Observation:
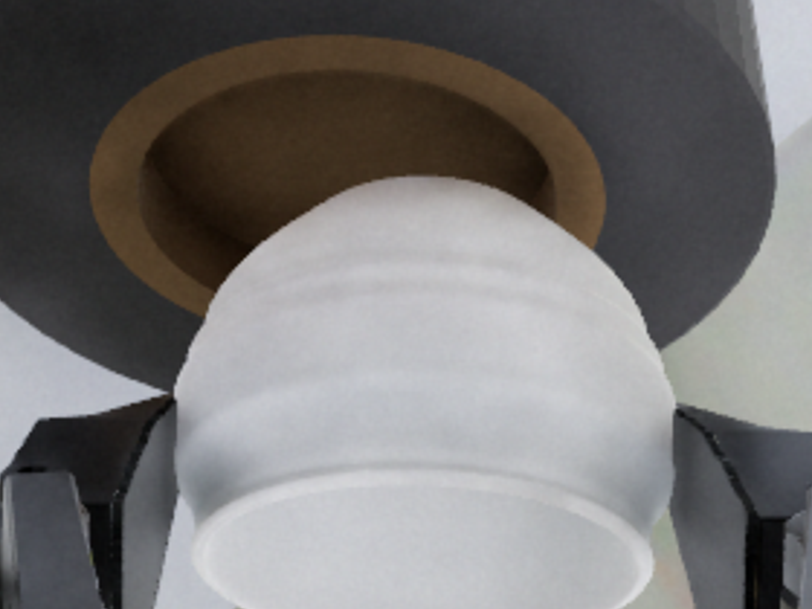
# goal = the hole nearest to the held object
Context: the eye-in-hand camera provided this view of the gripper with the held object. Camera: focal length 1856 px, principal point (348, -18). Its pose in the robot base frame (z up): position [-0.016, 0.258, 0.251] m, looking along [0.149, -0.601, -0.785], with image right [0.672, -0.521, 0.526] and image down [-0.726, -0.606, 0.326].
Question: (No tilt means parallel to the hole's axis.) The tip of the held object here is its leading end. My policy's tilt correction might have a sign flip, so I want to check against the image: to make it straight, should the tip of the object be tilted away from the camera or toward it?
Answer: The tip should be tilted away from the camera.

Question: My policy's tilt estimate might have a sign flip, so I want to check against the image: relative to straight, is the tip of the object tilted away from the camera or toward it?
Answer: The tip is tilted toward the camera.

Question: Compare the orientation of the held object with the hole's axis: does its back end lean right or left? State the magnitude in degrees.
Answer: 0 deg

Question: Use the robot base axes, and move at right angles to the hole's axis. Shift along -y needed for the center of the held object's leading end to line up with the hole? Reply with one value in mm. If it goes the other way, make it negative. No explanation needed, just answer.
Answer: -5.1

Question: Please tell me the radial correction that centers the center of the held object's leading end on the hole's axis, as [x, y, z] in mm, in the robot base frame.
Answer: [-7.1, 5.1, -6.2]

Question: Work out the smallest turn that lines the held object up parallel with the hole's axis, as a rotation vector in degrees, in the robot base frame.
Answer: [-4, 3, -3]

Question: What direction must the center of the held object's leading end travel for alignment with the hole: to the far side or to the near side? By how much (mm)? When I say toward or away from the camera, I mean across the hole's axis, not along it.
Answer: Far side, 0.6 mm

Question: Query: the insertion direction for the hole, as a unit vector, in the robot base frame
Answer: [0.65, 0.00, -0.76]

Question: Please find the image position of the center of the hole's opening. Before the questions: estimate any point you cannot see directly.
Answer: (346, 207)

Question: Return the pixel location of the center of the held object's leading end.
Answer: (426, 236)

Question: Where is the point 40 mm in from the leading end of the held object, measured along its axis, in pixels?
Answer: (421, 531)

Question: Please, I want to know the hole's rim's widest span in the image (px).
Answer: 420 px

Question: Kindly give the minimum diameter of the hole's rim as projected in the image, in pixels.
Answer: 254 px

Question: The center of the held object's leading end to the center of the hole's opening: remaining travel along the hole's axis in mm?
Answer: 4.6 mm

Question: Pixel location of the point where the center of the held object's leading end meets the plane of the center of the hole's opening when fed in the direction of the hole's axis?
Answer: (426, 207)

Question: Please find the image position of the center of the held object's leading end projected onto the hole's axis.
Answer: (344, 235)
